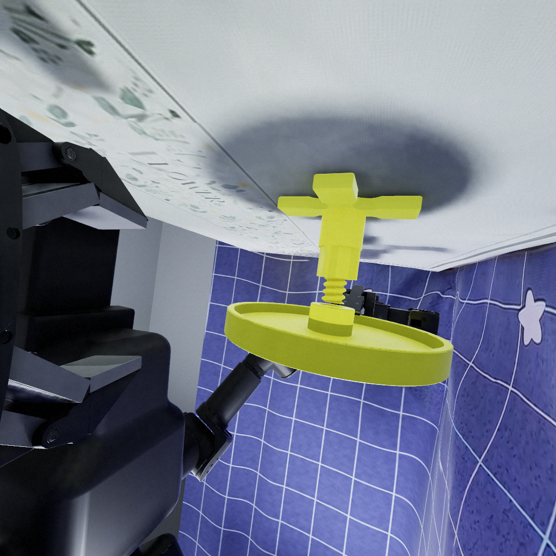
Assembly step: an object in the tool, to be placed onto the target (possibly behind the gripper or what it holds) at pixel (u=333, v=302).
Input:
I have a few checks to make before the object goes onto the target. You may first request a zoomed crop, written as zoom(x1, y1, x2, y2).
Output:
zoom(270, 270, 370, 370)
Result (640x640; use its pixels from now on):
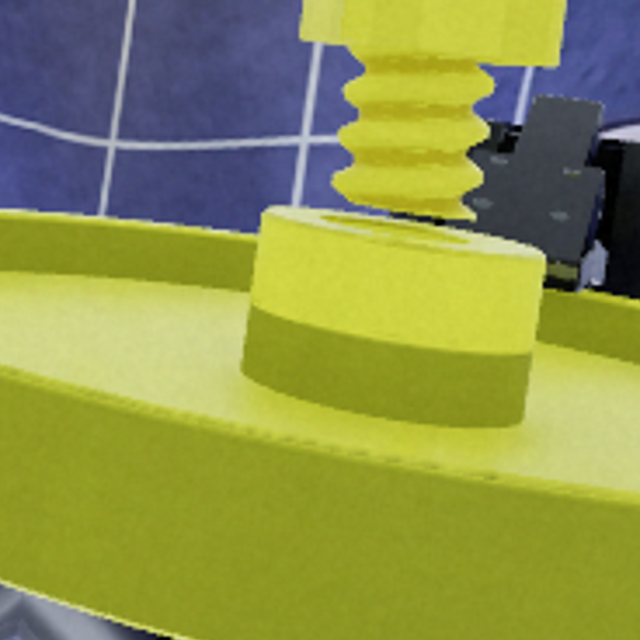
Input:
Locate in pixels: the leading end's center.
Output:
[402, 229]
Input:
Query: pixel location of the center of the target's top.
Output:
[409, 208]
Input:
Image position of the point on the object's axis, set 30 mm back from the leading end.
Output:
[373, 431]
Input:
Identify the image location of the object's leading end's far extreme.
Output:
[403, 220]
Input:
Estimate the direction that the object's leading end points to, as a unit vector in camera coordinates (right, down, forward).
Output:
[0.14, -0.99, 0.00]
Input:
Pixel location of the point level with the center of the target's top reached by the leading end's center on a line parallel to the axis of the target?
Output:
[404, 211]
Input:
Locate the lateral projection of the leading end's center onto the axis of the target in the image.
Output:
[406, 226]
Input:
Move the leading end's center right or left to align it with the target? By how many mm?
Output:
right, 0.5 mm
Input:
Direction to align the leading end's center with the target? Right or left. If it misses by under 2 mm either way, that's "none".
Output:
none
